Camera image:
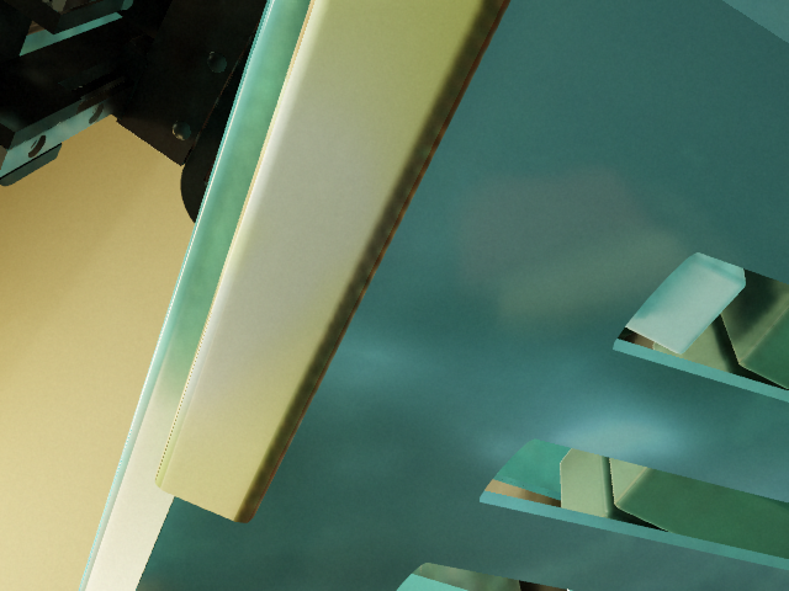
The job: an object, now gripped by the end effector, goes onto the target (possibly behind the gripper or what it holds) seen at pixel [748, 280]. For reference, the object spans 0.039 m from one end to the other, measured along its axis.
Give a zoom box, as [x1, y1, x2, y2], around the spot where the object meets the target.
[499, 130, 789, 420]
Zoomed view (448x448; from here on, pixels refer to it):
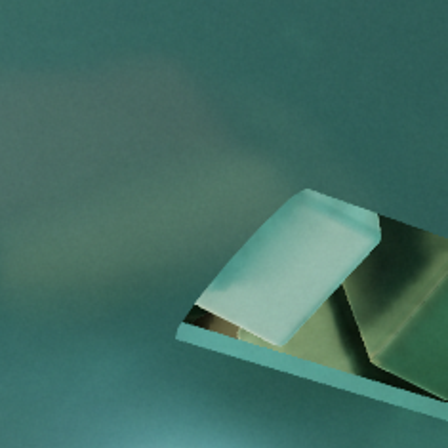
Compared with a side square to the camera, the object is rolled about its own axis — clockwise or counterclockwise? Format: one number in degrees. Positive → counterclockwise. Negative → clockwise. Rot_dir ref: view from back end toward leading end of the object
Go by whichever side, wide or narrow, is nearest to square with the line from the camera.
-27
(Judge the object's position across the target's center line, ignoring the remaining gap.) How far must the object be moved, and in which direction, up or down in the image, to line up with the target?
2.0 mm up
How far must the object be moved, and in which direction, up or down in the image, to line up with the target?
2.0 mm up
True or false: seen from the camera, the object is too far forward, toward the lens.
False
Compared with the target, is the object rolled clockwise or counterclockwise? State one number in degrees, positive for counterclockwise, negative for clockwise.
-7
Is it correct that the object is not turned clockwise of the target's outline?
No
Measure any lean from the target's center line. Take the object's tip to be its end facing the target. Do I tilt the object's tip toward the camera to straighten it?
No.
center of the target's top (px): (385, 232)
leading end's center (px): (324, 219)
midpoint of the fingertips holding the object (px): (151, 165)
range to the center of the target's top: 17.9 cm
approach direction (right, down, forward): [0.90, 0.43, 0.09]
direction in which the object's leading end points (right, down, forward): [0.89, 0.45, 0.04]
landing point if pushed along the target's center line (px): (368, 241)
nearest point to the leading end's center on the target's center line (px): (340, 210)
